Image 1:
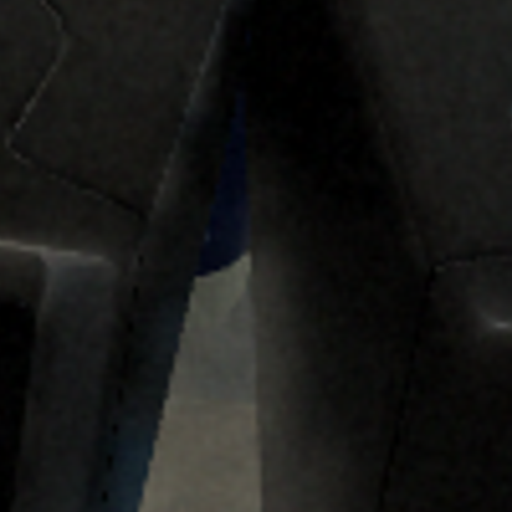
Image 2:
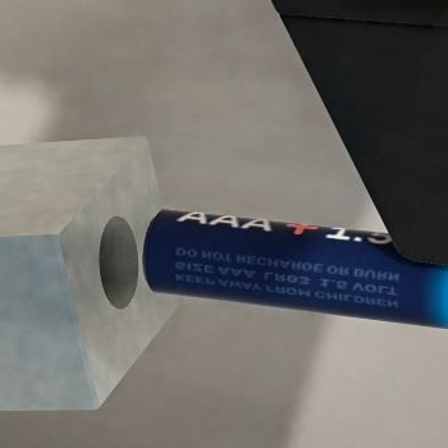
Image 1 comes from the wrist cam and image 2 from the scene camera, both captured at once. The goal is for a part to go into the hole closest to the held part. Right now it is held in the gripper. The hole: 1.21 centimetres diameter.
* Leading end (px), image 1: (176, 222)
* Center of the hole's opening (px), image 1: (167, 252)
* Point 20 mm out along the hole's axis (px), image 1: (202, 64)
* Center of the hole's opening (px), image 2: (119, 262)
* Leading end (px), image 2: (156, 250)
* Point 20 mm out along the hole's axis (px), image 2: (263, 257)
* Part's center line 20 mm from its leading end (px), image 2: (305, 267)
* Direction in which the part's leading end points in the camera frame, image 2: [-0.91, -0.09, 0.41]
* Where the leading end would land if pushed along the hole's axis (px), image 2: (116, 251)
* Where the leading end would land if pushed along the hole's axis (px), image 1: (167, 272)

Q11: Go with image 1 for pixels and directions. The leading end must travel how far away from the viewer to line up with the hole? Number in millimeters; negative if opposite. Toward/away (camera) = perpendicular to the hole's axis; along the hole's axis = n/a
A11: 2

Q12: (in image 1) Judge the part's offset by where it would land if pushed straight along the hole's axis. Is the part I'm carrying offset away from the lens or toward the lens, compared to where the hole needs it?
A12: It's offset toward the lens.

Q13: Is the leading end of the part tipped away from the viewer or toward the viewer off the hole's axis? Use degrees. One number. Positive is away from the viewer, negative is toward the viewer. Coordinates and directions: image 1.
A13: -9

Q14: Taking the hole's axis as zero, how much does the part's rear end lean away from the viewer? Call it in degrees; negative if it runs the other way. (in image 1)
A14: 9

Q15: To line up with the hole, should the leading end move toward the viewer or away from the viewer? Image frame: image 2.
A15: Away

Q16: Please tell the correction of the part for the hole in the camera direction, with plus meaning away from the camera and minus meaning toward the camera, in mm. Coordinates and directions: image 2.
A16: +1 mm
